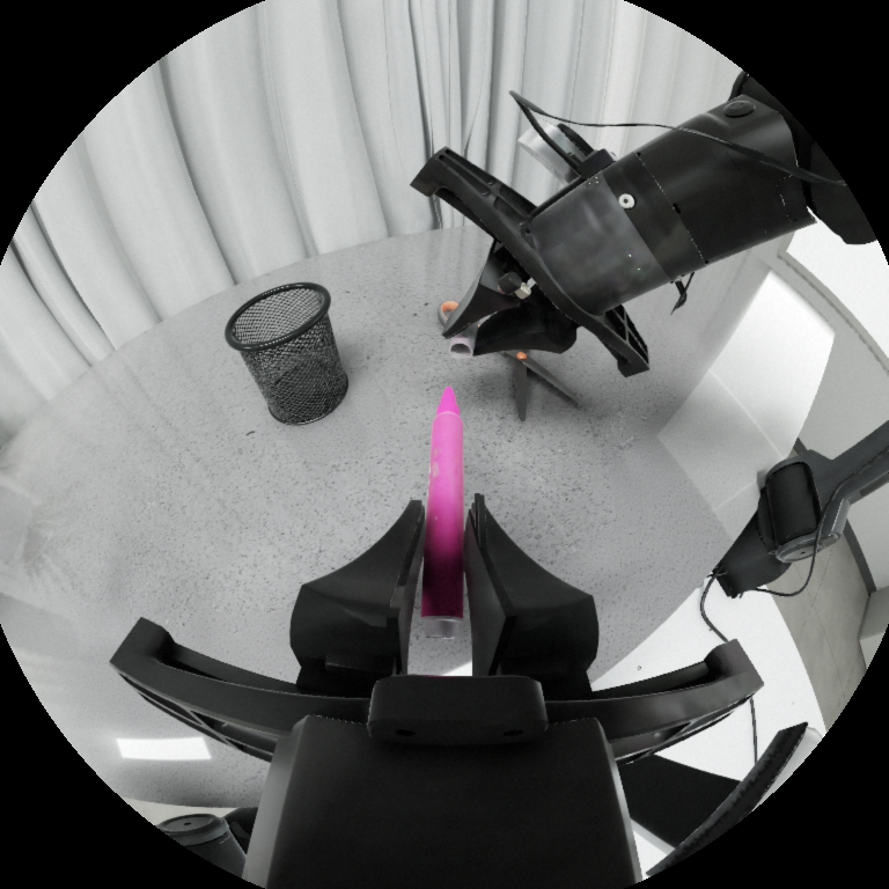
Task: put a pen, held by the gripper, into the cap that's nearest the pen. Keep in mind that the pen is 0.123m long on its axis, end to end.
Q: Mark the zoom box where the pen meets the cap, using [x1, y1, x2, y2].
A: [420, 320, 560, 460]
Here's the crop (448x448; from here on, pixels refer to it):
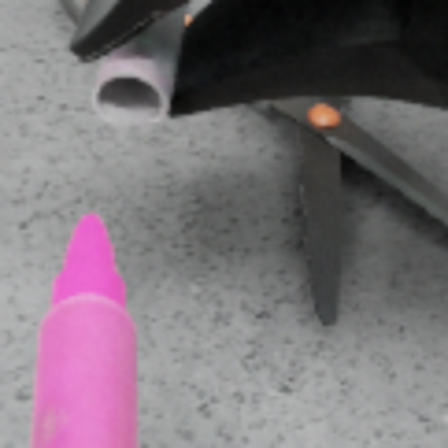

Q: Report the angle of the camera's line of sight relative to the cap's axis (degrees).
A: 43°

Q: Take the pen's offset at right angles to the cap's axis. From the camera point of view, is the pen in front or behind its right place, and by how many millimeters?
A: In front, 4.0 mm

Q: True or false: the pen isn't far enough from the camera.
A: True

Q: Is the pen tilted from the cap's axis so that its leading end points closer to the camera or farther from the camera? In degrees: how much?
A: farther, 8°

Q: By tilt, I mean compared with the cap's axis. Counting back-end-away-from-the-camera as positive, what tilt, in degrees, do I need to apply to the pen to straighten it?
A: 8 degrees

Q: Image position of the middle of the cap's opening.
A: (129, 101)

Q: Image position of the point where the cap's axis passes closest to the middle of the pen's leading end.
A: (100, 233)

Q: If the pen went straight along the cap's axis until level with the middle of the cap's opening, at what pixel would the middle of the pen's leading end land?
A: (121, 83)

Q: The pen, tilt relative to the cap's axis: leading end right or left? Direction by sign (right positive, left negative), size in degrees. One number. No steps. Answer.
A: -8

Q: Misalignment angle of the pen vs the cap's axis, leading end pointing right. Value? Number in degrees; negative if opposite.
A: -8

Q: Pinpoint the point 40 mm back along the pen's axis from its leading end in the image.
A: (85, 406)

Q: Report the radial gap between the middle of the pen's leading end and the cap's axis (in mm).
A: 4.5 mm
